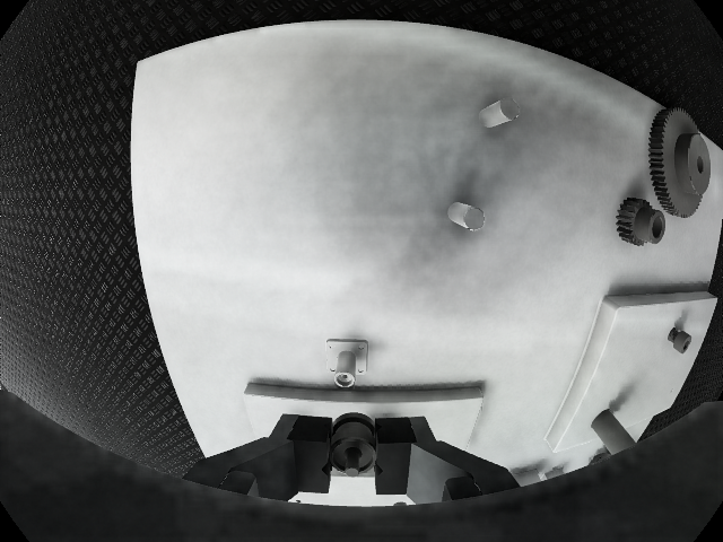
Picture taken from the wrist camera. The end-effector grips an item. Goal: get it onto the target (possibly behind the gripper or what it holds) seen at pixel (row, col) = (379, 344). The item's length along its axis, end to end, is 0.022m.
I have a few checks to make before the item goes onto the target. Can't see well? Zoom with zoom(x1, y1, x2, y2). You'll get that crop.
zoom(260, 322, 480, 542)
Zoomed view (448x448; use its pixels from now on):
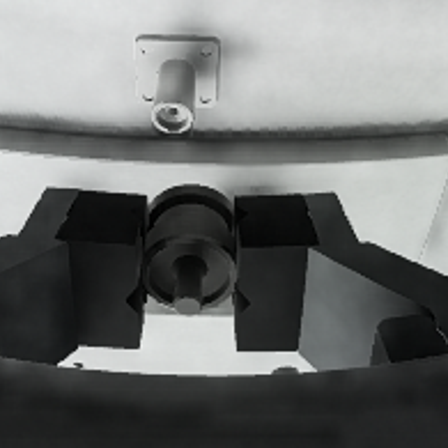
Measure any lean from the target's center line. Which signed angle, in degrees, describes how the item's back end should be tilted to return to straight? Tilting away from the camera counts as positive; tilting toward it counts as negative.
+19°
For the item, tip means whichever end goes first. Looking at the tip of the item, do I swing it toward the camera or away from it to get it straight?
Toward
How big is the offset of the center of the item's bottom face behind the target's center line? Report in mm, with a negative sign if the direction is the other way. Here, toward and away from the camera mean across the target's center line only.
-1
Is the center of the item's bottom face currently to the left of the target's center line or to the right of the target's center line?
right
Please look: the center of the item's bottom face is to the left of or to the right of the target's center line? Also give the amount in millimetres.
4 mm right
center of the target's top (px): (172, 118)
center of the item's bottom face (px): (191, 223)
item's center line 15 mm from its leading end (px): (189, 275)
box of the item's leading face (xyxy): [144, 182, 238, 260]
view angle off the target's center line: 39°
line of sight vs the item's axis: 30°
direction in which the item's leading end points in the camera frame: [0.00, 0.02, 1.00]
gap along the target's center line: 28 mm
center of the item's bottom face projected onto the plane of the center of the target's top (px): (195, 117)
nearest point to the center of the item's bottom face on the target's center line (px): (162, 223)
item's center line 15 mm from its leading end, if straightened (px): (188, 299)
